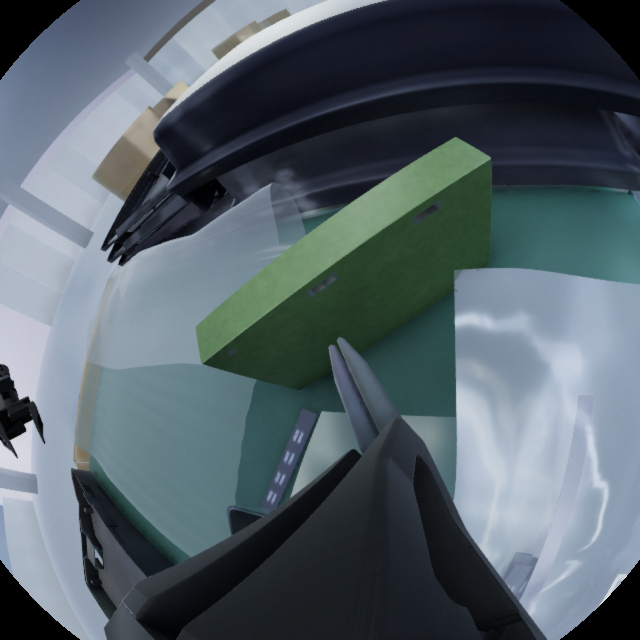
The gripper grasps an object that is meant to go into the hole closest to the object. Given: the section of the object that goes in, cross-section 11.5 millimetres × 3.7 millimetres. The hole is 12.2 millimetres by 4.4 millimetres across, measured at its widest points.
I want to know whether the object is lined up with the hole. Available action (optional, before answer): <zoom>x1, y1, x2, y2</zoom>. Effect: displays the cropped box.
<zoom>230, 230, 460, 460</zoom>
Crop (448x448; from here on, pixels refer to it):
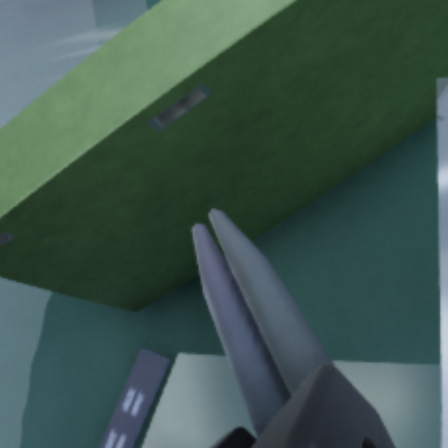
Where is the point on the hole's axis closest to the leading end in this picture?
(228,195)
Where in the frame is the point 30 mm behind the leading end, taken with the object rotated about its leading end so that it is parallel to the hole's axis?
(270,347)
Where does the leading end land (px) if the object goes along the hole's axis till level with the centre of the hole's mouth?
(159,127)
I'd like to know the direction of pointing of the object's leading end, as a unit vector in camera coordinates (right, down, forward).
[-0.36, -0.75, 0.56]
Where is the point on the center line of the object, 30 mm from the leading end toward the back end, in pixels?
(268,347)
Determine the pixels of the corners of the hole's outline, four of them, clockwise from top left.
(153,119), (198,87), (206,96), (162,127)
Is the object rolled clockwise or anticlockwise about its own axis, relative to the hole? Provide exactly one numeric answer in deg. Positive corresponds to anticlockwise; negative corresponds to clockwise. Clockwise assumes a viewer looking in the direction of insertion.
+23
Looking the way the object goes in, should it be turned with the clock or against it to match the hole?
With it
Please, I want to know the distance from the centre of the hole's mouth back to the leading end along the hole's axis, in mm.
24.7 mm
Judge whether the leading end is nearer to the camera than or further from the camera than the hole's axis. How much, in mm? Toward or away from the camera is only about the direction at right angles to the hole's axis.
Further, 2.9 mm
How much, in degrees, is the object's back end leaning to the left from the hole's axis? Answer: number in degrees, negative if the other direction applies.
0
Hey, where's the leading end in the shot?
(203,215)
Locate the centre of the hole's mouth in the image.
(180,108)
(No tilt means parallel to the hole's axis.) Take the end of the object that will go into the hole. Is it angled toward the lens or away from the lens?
Away from the lens
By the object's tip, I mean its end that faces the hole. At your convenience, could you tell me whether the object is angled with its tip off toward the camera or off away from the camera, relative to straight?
Away
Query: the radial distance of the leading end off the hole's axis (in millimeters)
6.7 mm
